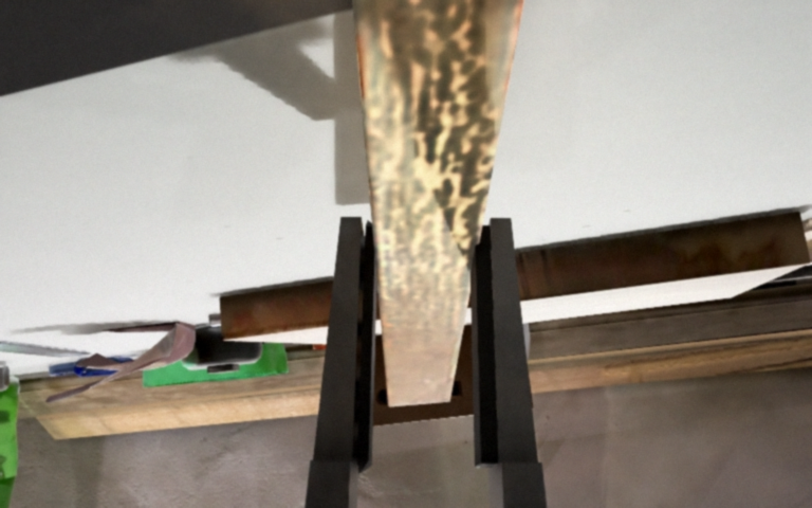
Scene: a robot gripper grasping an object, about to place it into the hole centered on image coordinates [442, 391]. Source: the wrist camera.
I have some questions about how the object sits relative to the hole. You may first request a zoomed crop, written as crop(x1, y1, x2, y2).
crop(300, 278, 530, 508)
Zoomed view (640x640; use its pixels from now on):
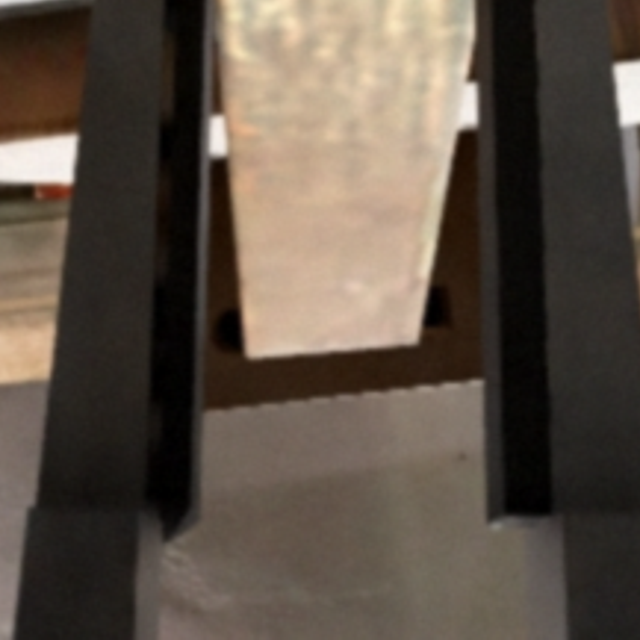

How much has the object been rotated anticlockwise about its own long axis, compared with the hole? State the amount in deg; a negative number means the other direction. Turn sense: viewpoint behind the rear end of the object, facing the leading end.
-1.3

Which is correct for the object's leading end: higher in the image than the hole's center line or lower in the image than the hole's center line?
Higher

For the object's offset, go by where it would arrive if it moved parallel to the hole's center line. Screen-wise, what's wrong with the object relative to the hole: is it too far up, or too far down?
It's too far up on the screen.

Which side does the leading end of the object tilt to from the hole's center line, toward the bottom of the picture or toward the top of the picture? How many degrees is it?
Down, 18.9°

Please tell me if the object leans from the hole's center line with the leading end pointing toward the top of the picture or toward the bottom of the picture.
Down
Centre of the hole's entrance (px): (396, 314)
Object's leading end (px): (329, 329)
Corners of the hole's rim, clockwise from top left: (340, 297), (448, 285), (453, 330), (345, 342)
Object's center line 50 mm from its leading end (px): (337, 172)
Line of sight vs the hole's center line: 2.8°
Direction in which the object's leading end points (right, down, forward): [0.00, 0.48, 0.88]

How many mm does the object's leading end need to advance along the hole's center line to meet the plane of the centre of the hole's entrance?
Hard to tell from nearly end-on: roughly 215 to 262 mm. A side view would help.
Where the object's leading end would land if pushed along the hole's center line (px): (324, 296)
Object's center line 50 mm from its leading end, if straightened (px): (333, 348)
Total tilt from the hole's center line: 18.9°
